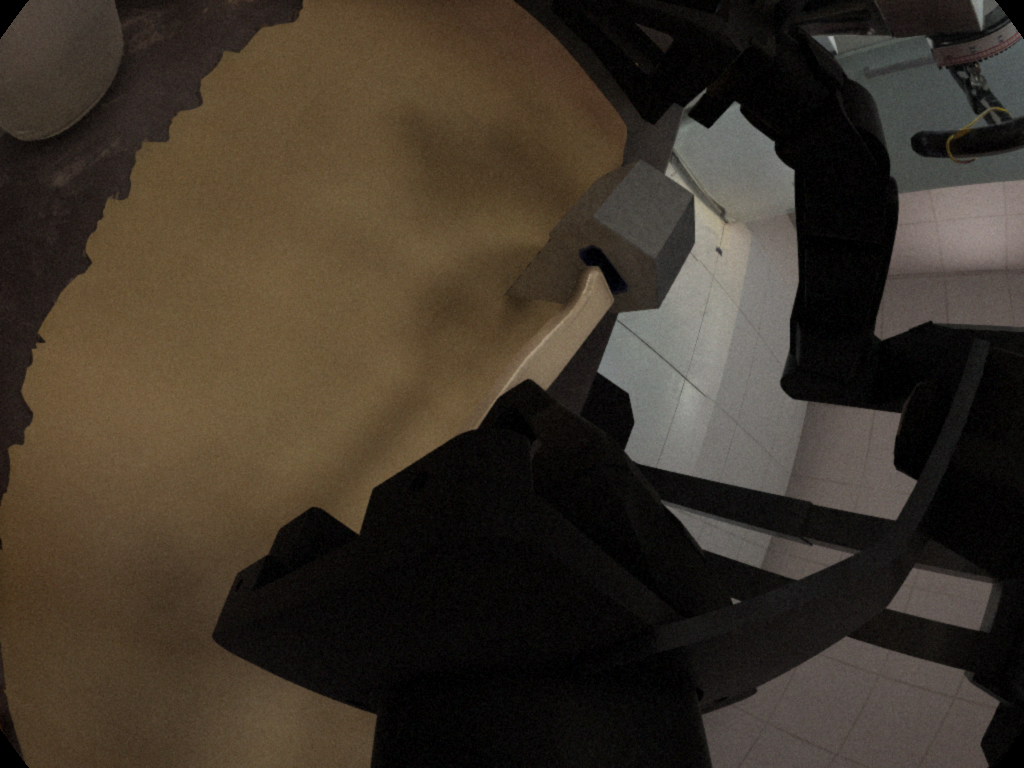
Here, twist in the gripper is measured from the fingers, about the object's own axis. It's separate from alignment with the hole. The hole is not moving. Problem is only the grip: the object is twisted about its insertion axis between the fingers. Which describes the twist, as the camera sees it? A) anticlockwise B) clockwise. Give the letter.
B
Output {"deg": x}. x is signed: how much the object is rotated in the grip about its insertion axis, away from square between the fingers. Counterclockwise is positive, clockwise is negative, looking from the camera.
{"deg": -15}
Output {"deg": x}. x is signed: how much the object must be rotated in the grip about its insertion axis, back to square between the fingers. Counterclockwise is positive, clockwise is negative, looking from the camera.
{"deg": 15}
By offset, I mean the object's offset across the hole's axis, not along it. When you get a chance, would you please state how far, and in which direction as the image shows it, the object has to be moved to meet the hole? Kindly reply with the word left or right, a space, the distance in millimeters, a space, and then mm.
left 2.1 mm
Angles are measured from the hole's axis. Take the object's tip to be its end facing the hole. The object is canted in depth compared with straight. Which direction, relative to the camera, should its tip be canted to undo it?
Away from the camera
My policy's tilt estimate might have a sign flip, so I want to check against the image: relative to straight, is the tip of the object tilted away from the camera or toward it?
The tip is tilted toward the camera.
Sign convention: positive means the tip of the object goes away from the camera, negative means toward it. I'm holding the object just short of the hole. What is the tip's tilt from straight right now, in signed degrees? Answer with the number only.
-2
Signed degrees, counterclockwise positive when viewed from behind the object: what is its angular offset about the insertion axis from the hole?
-17
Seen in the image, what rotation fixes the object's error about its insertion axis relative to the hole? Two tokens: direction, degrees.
anticlockwise 17
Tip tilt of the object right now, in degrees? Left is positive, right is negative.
-4°
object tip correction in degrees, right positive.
-4
